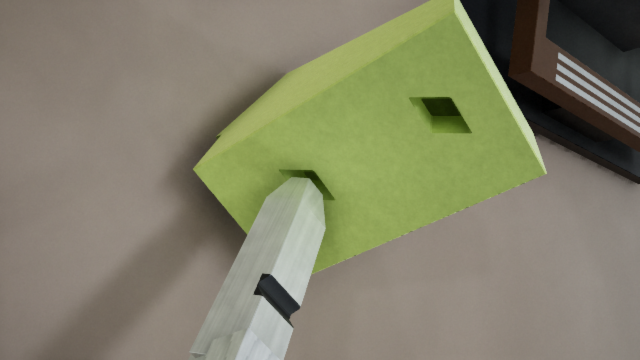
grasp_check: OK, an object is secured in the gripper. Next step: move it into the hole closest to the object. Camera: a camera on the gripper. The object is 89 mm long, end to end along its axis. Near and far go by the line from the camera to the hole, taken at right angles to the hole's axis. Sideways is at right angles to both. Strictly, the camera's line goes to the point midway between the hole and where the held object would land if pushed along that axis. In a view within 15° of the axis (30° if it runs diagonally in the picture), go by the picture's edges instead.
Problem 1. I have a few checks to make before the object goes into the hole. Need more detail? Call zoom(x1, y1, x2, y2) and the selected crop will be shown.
zoom(180, 110, 430, 360)
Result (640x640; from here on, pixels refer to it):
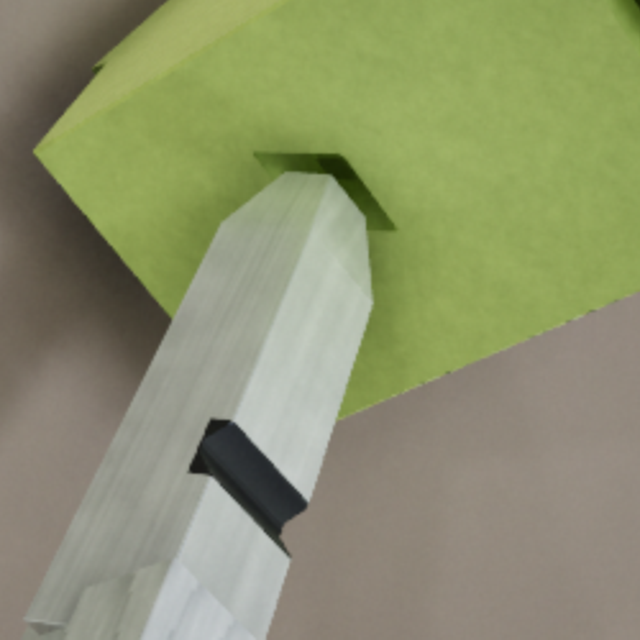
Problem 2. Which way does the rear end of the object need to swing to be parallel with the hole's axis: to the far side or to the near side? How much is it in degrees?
near side, 5°
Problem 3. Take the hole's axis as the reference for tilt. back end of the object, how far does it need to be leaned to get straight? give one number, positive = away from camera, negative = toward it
-5°
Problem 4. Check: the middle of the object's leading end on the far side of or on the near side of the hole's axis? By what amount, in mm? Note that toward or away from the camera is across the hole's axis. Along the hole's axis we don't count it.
near side, 1.7 mm
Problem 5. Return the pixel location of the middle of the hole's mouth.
(325, 192)
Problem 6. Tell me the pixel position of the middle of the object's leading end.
(325, 193)
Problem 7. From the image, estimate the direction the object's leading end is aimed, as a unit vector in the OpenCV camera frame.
[0.21, -0.56, 0.80]
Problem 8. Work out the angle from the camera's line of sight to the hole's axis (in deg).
33°
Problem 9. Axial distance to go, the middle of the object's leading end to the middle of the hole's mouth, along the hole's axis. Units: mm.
3.0 mm
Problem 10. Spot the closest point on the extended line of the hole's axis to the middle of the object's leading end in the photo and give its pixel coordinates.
(319, 206)
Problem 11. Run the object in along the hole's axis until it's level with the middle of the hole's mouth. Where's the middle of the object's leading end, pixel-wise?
(331, 179)
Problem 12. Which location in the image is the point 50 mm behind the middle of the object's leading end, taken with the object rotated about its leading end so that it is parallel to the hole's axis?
(177, 535)
